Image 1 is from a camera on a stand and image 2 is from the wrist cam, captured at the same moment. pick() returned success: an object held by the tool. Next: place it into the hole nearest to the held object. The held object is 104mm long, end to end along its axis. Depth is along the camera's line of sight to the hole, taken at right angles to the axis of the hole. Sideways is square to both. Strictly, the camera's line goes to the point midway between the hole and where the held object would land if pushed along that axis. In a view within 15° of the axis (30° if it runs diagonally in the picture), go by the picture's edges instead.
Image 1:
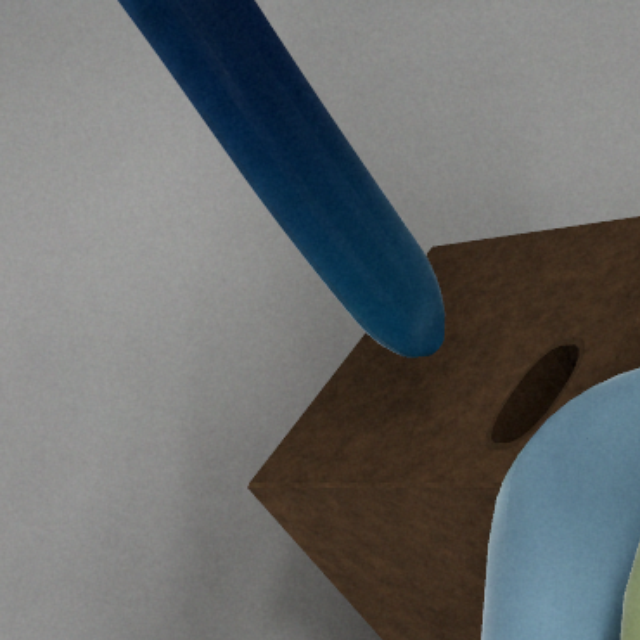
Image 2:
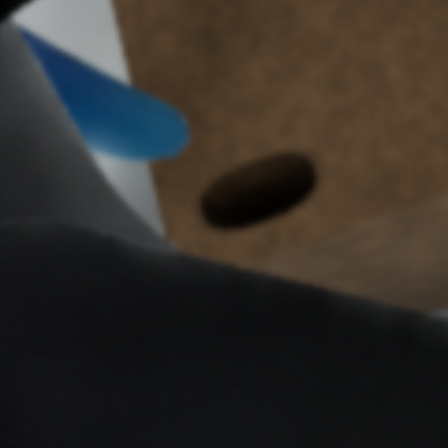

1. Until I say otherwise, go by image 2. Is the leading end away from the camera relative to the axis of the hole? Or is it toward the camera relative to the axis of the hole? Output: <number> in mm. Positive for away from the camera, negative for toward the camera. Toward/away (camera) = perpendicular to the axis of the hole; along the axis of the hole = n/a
6
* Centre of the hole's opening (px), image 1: (535, 392)
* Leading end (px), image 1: (434, 346)
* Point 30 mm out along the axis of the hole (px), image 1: (385, 161)
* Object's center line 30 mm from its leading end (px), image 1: (257, 97)
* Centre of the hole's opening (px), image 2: (257, 191)
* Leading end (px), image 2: (171, 148)
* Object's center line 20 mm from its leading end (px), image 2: (79, 103)
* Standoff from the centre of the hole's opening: 11 mm
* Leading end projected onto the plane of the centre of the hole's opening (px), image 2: (216, 170)
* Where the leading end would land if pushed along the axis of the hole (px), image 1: (486, 423)
